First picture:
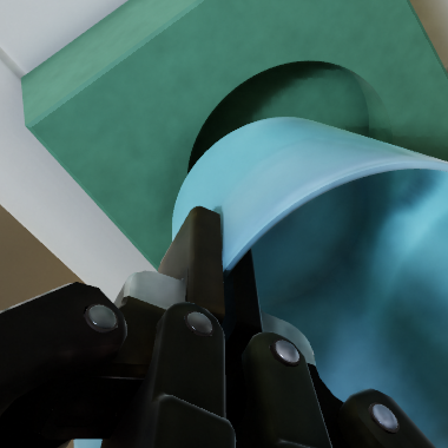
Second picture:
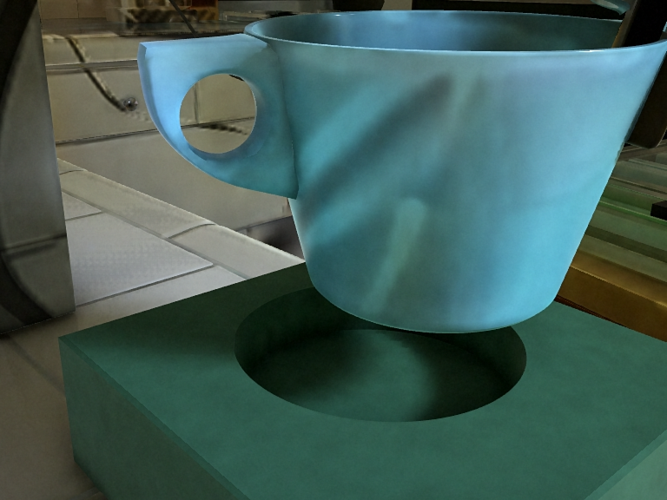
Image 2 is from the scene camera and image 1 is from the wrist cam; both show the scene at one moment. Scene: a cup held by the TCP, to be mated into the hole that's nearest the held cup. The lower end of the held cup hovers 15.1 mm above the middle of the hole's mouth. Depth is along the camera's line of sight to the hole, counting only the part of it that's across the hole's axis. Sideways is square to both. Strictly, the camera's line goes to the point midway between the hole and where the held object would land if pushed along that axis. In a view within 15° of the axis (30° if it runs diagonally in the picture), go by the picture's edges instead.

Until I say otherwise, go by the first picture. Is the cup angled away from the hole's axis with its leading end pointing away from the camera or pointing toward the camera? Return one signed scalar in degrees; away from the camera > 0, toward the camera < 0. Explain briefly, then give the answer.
If it were straight, the cup would be seen about 39° from end-on
It's seen about 38° from end-on
Its rear end leans 39 - 38 = 1° toward the camera, so its leading end points away from the camera
So: 1
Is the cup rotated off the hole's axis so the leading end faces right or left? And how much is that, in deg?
Left, 2°
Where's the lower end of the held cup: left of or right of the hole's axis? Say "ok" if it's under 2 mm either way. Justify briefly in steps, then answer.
Leading end at (269,209), hole at (294,164)
Gap along the axis ≈ 15.1 mm
Pushed straight in, it lands at (253,186)
Its miss has a component of 45.5 px left
Scale that way ≈ 2.87 px/mm
Offset = 45.5 / 2.87 = 15.9 mm
So: Left
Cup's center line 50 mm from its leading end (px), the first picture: (344,306)
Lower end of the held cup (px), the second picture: (430,276)
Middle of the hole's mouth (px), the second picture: (378,338)
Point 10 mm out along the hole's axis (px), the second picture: (380,305)
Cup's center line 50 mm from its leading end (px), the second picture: (443,92)
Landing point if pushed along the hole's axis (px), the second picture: (427,325)
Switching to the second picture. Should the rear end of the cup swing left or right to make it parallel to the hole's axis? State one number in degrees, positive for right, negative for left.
0
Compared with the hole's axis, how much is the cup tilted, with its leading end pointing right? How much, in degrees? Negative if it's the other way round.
0
